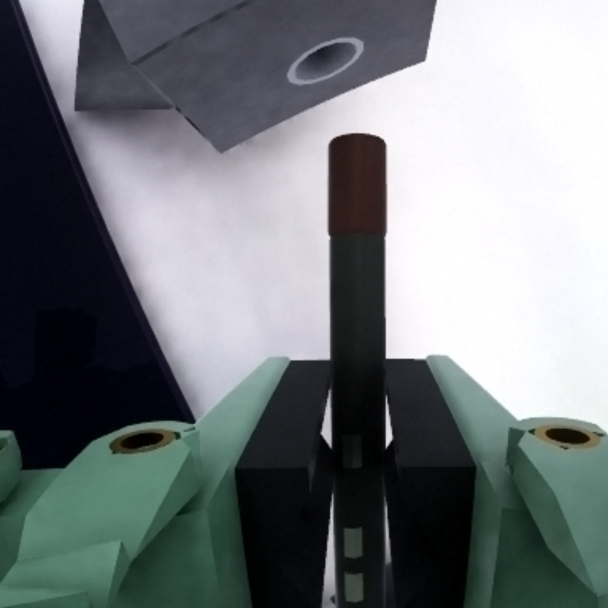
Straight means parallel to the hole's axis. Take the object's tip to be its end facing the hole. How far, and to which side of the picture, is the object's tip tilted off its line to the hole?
25° to the right
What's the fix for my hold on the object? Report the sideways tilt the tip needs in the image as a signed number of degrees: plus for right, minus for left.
-25°
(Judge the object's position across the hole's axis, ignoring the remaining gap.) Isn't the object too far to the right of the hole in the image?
No
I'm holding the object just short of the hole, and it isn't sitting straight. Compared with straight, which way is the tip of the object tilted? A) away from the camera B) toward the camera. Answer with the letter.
A
